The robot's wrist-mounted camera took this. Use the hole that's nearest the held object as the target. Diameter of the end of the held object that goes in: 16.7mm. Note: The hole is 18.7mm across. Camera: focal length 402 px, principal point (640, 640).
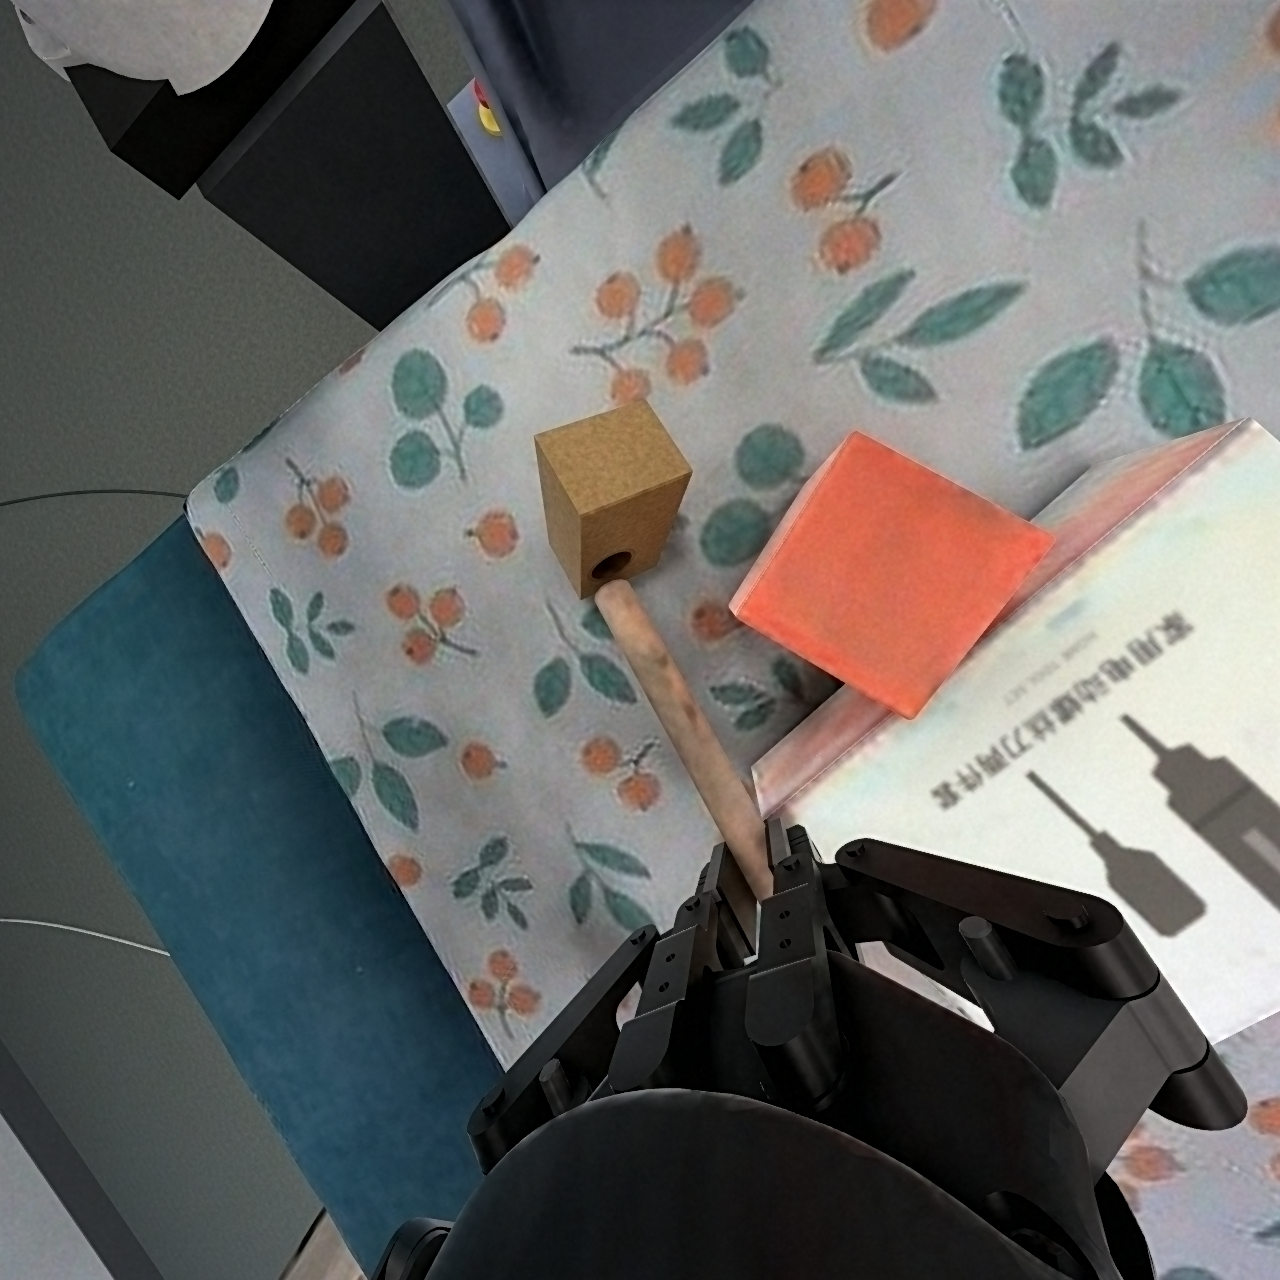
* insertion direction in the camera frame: [-0.49, -0.85, 0.19]
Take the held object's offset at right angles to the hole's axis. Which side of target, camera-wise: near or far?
Far.
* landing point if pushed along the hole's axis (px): (604, 578)
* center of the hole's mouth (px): (611, 565)
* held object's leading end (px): (607, 584)
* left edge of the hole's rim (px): (592, 576)
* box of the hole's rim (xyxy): [591, 551, 631, 578]
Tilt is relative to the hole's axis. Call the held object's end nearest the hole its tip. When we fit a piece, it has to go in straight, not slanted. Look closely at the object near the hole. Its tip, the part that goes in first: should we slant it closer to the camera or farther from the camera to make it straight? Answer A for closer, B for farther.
B
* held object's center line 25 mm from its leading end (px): (635, 634)
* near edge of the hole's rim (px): (607, 557)
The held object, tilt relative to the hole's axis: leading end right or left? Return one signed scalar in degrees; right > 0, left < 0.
1
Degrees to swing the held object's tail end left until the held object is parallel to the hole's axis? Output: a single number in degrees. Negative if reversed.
-1
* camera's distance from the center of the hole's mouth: 16.9 cm
